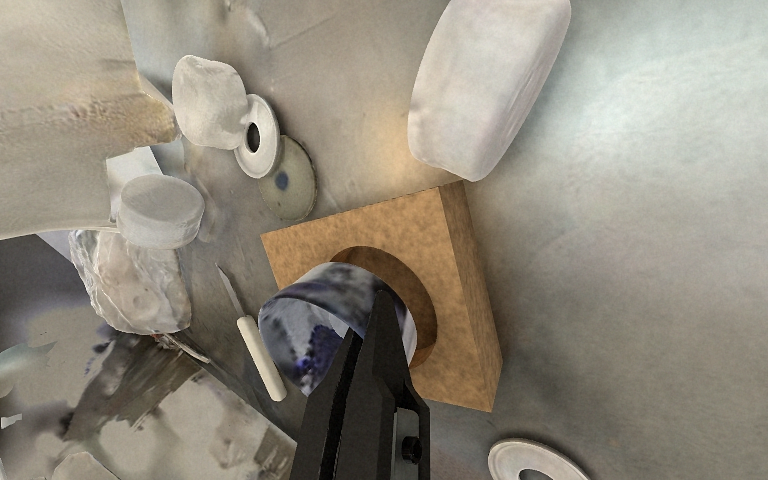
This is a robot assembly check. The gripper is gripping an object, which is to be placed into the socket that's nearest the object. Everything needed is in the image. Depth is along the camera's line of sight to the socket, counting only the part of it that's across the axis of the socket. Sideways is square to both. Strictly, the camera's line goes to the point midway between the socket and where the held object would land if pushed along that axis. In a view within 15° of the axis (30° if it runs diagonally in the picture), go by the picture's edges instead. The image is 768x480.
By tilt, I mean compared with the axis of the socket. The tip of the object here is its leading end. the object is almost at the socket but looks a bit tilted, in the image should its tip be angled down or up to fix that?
its tip should be angled down.
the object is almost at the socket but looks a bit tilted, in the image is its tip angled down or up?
its tip is angled up.
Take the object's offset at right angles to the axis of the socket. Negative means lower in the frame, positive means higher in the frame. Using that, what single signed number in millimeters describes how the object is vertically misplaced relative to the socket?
+3.0 mm
